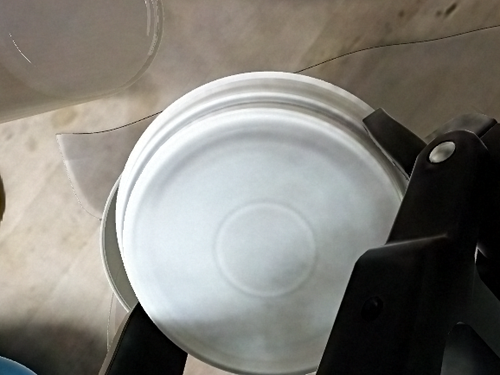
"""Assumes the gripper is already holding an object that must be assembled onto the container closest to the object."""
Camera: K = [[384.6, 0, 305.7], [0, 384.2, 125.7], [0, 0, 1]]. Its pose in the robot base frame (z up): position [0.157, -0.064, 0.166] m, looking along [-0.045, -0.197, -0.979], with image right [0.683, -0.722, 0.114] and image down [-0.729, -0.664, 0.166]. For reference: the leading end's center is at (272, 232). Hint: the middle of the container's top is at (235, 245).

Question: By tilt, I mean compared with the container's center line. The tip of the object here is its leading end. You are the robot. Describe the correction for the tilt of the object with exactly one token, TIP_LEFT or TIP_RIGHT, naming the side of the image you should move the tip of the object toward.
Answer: TIP_LEFT
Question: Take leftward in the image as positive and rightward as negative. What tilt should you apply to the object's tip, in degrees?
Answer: 8.0°
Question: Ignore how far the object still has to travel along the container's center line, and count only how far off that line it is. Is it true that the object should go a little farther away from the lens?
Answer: Yes
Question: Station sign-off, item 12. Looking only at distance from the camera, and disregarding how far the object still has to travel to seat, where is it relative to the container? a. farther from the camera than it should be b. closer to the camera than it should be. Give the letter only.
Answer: b
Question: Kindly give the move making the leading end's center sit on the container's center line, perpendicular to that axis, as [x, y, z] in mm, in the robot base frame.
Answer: [-18.5, 0.4, 0.0]
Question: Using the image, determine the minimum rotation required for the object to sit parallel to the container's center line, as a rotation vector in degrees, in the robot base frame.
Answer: [6, 5, 0]
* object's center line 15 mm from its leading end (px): (266, 255)
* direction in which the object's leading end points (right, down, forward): [0.03, -0.16, 0.99]
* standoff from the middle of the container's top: 19 mm
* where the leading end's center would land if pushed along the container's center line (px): (271, 209)
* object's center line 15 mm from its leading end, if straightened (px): (274, 256)
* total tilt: 8.0°
